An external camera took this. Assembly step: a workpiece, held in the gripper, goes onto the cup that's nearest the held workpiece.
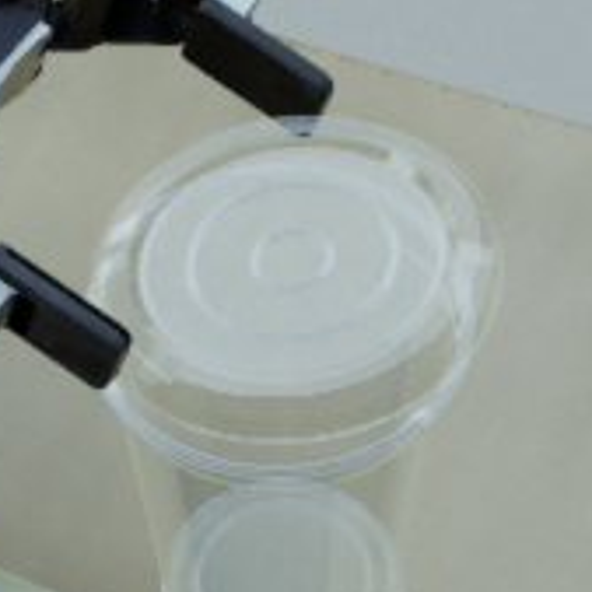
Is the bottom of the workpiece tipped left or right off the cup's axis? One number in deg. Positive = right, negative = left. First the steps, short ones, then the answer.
Bottom at [296, 282]
10 mm back along its center line: [291, 253]
If it were straight, that would be at [296, 255]
The difference has a component of 4.6 px left
At about 4.32 px/mm, that's 4.6 / 4.32 = 1.1 mm
Its back end leans asin(1.1 / 10) = 6° that way, so its bottom points right
=> 6
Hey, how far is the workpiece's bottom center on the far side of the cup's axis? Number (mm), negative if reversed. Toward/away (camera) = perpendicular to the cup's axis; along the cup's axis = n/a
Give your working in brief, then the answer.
Bottom at [296, 282], cup at [279, 312]
Gap along the axis ≈ 13.7 mm
Pushed straight on, it lands at [296, 318]
Its miss has a component of 5.8 px closer to the camera
Scale that way ≈ 3.34 px/mm
Offset = 5.8 / 3.34 = 1.7 mm
=> -1.7
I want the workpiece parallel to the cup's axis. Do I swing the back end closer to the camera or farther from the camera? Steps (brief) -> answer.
Bottom at [296, 282]
10 mm back along its center line: [291, 253]
If it were straight, that would be at [296, 255]
The difference has a component of 2.3 px farther from the camera
At about 3.37 px/mm, that's 2.3 / 3.37 = 0.7 mm
Its back end leans asin(0.7 / 10) = 4° that way, so its bottom points closer to the camera
=> Closer
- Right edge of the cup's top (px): [475, 309]
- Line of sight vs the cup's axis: 38 degrees
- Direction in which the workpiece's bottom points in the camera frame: [0.09, 0.68, 0.73]
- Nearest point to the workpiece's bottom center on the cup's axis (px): [278, 276]
